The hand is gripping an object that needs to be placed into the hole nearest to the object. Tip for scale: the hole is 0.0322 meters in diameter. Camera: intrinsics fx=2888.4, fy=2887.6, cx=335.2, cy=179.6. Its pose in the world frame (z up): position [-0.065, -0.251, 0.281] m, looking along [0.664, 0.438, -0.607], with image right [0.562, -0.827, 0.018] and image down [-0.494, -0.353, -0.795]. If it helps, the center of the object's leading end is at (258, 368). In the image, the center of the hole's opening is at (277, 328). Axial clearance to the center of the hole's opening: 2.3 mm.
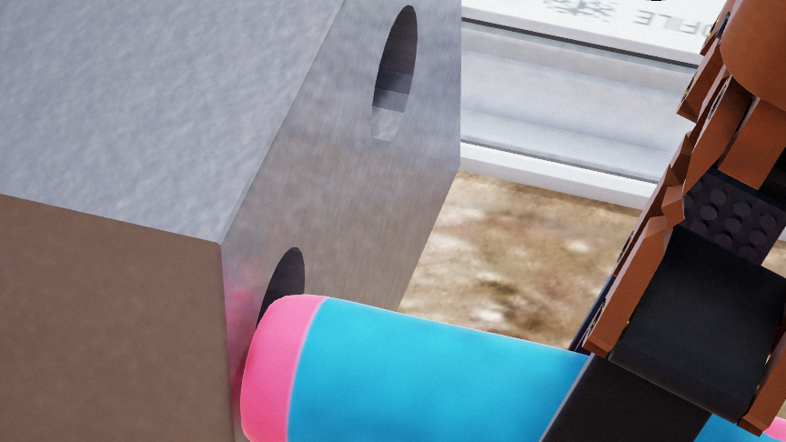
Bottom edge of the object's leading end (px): (243, 439)
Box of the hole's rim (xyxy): [249, 247, 305, 410]
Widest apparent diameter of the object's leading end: 145 px
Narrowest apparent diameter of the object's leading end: 34 px
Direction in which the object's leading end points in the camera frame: [-0.96, -0.19, 0.22]
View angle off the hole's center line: 75°
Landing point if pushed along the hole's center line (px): (247, 365)
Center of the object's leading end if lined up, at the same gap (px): (288, 331)
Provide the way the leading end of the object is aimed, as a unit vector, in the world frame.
[-0.29, 0.96, 0.00]
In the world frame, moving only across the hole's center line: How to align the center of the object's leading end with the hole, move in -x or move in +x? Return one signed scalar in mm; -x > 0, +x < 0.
-16
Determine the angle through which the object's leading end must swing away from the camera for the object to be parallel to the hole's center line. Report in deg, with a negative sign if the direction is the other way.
1
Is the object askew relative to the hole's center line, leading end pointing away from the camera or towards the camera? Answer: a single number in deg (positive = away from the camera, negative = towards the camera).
-1
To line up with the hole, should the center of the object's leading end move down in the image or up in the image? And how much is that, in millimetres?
Up, 8 mm
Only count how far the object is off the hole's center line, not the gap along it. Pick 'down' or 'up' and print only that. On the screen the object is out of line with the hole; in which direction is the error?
down
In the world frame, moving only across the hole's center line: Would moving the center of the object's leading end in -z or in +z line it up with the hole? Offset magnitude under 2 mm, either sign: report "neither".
-z
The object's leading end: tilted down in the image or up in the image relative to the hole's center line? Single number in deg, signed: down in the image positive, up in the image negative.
1
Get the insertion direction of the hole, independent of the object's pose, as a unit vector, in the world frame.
[-0.27, 0.96, 0.00]
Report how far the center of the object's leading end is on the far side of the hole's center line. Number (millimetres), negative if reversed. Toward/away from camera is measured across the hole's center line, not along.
-16
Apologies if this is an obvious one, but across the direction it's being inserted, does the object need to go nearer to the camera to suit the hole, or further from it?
further
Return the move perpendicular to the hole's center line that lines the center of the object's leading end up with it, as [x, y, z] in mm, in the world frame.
[16.4, 4.6, -4.5]
